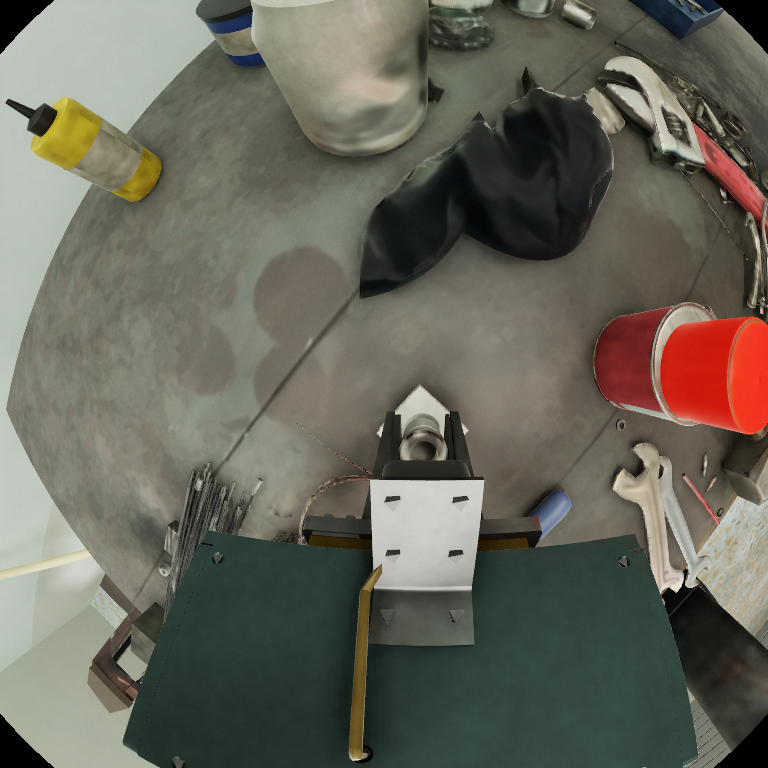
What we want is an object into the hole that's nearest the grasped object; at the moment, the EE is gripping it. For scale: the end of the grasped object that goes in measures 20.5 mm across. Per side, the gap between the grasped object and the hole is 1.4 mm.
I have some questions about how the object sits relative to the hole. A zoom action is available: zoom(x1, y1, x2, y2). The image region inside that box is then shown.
zoom(360, 380, 460, 480)
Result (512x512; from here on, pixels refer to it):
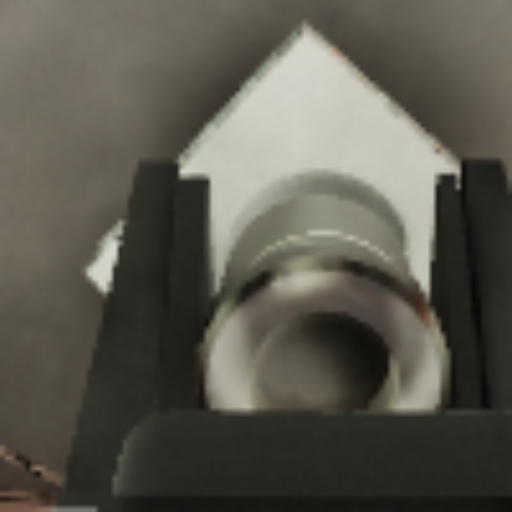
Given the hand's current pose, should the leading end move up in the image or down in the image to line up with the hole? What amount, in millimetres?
Down, 3.4 mm
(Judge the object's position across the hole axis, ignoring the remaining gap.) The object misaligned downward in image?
No
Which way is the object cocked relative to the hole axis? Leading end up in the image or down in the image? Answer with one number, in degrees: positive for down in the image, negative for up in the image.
2
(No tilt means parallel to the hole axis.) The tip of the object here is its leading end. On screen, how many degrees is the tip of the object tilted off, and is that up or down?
2°, down
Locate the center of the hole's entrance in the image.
(318, 262)
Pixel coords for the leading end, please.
(317, 287)
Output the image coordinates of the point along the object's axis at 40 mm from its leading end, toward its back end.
(326, 371)
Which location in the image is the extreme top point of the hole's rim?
(319, 169)
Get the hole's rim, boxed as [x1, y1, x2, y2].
[225, 170, 411, 352]
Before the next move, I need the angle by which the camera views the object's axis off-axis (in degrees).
11°
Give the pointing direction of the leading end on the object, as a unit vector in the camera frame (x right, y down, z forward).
[0.09, -0.03, 1.00]
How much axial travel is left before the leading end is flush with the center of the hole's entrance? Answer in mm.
Hard to tell from nearly end-on: about 26 to 50 mm. A side view would help.
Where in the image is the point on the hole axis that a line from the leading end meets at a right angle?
(322, 317)
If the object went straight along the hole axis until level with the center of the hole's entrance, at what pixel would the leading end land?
(313, 235)
